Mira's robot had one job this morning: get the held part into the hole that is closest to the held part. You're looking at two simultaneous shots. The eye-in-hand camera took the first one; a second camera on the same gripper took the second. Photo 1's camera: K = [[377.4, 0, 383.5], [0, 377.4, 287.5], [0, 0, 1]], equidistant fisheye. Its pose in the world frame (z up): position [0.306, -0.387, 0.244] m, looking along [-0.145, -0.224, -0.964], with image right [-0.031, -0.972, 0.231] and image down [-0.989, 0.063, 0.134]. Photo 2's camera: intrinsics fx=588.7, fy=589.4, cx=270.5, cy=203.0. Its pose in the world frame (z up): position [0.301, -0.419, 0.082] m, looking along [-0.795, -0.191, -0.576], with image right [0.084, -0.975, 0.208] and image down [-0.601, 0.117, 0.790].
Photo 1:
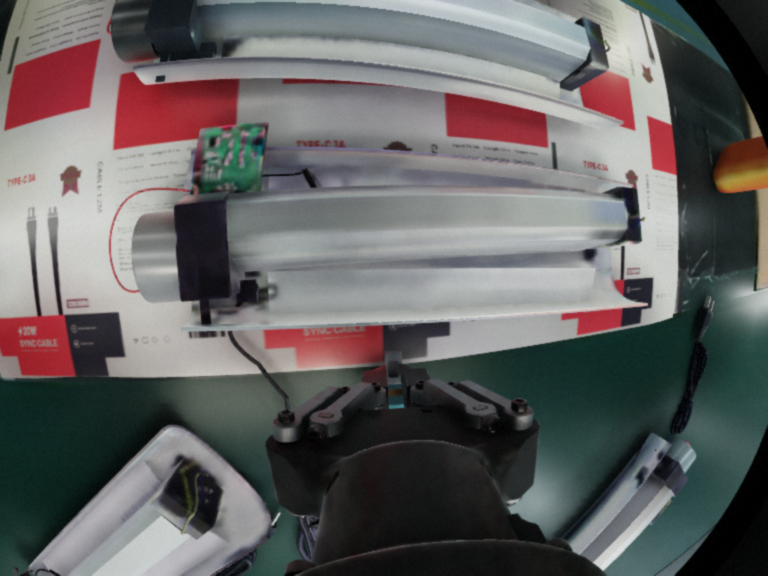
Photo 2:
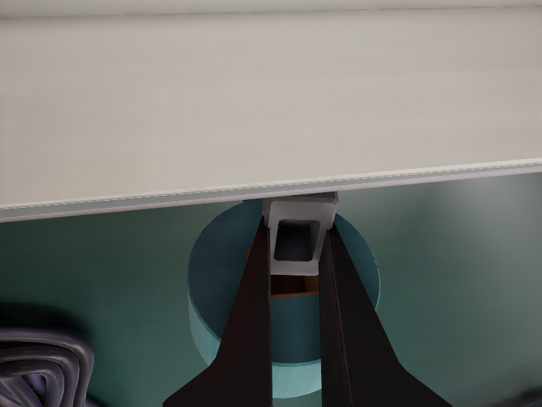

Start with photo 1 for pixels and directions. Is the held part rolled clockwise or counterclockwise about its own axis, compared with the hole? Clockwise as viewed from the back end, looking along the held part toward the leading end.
Clockwise
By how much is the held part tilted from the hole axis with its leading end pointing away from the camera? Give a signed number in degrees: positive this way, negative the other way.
-4
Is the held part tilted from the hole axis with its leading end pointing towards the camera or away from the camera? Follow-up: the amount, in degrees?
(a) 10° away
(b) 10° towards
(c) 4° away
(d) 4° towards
d
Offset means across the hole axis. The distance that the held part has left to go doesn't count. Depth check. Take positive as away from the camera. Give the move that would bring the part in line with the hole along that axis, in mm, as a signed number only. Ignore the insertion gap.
+1.9
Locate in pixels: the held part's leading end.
(393, 382)
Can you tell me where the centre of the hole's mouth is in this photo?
(393, 392)
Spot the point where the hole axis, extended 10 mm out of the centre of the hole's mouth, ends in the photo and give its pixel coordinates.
(393, 378)
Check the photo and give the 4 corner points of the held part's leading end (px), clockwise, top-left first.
(384, 381), (401, 380), (402, 384), (385, 384)
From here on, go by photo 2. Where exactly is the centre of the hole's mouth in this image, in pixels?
(284, 271)
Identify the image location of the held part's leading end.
(288, 258)
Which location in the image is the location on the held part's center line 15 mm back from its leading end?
(299, 201)
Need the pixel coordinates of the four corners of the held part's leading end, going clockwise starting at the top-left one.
(258, 240), (317, 242), (320, 277), (259, 275)
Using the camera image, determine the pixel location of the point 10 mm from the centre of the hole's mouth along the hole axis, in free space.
(290, 242)
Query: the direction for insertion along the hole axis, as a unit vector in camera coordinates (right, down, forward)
[-0.08, 0.60, 0.79]
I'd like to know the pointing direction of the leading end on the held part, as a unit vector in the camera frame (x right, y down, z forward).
[-0.08, 0.66, 0.75]
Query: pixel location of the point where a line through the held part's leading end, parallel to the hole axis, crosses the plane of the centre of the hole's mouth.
(284, 280)
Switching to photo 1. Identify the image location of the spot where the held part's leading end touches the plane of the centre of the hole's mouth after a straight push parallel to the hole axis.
(393, 393)
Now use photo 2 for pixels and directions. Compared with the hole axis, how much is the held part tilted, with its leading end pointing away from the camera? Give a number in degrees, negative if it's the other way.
-4
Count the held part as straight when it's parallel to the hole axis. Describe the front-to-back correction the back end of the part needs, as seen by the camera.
Leaning toward the camera
